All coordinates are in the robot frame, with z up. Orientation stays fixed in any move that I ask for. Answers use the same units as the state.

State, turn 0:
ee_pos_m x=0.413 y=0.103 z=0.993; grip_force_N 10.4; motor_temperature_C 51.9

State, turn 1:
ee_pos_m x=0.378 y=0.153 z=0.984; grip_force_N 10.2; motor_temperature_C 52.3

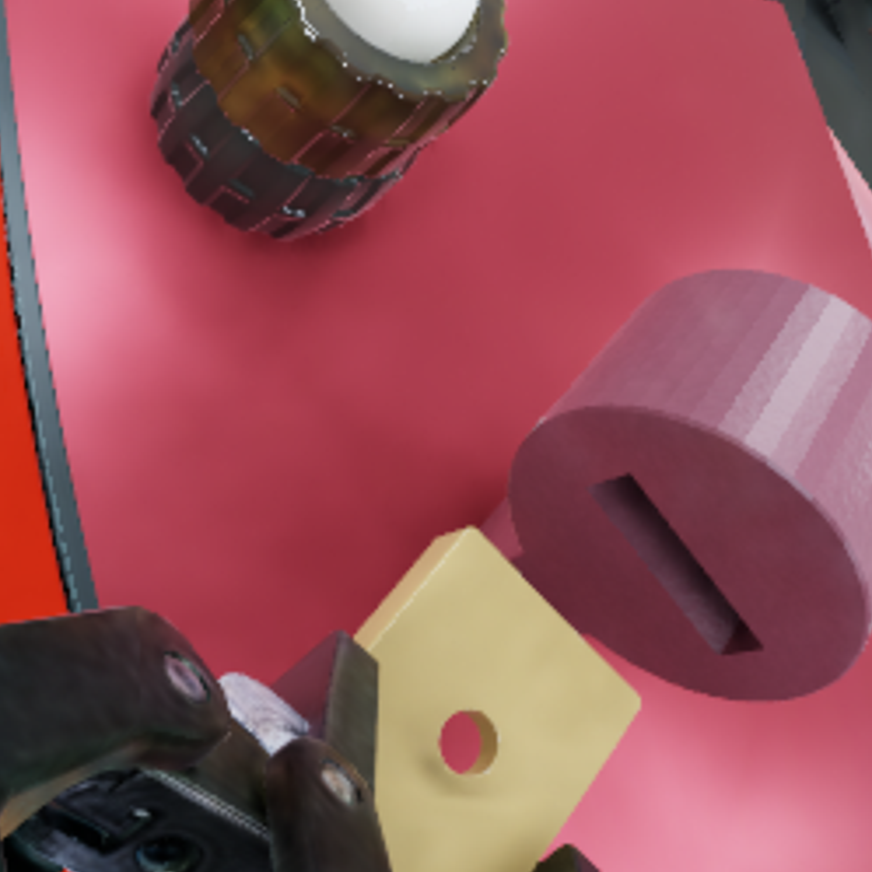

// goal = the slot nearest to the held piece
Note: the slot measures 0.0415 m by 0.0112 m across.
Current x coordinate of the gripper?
0.378

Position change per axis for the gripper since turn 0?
x=-0.035 y=0.050 z=-0.009
